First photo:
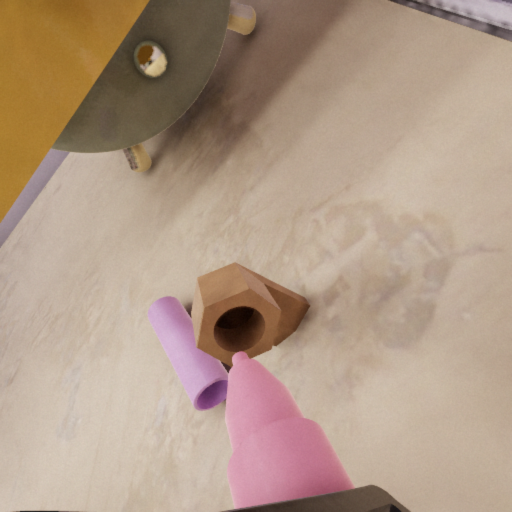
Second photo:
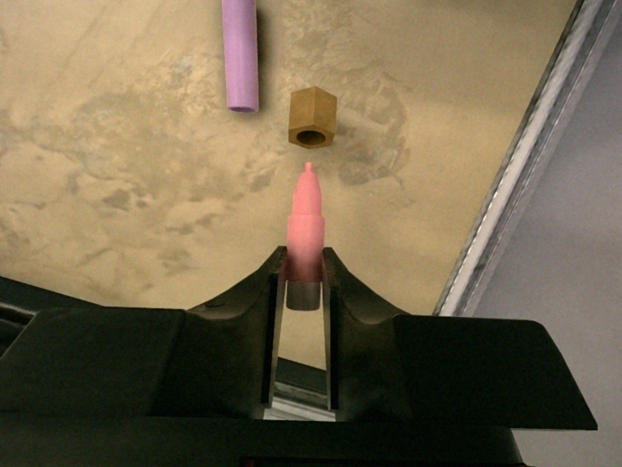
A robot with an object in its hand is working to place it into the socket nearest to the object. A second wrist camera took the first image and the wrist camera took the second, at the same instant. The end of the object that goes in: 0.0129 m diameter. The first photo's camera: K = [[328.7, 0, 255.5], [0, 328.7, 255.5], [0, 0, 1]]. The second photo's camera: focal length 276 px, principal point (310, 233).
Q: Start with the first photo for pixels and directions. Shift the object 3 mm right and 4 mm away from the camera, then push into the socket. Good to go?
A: Yes. It's already straight, so go ahead.
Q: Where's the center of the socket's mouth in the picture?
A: (239, 329)
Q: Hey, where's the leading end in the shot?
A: (238, 355)
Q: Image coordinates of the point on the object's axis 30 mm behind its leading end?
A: (277, 454)
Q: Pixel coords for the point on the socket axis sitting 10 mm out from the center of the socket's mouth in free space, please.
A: (247, 348)
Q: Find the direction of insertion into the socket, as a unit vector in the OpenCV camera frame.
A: [-0.26, -0.35, 0.90]
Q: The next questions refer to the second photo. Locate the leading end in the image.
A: (309, 162)
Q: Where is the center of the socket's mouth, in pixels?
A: (311, 138)
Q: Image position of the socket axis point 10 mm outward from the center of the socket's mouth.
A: (310, 154)
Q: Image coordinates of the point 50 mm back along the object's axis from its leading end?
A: (305, 253)
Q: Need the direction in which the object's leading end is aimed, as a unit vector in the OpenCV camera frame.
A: [0.04, -0.99, 0.11]
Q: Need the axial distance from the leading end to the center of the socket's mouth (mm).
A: 17 mm
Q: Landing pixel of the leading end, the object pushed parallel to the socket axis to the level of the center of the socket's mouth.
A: (311, 133)
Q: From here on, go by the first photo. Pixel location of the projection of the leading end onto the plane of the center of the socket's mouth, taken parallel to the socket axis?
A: (228, 323)
